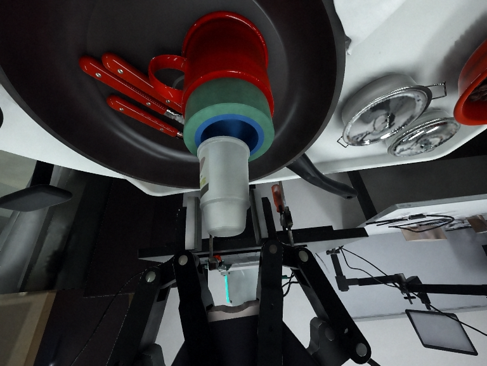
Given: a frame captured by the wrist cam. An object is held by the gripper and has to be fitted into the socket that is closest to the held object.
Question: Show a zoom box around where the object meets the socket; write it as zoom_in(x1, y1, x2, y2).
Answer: zoom_in(110, 120, 320, 330)
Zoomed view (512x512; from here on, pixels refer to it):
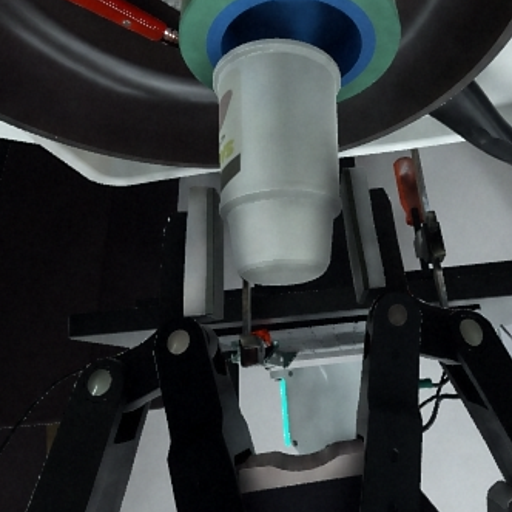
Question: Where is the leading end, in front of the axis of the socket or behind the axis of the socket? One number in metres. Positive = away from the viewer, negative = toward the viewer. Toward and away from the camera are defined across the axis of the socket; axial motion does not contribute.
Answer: 0.015
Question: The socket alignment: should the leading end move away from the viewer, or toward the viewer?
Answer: toward
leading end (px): [277, 81]
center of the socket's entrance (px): [292, 52]
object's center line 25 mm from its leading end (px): [279, 140]
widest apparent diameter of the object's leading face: 127 px
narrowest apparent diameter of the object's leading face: 78 px
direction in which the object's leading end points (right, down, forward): [-0.07, -0.89, 0.46]
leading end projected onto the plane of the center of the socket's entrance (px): [277, 79]
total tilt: 1°
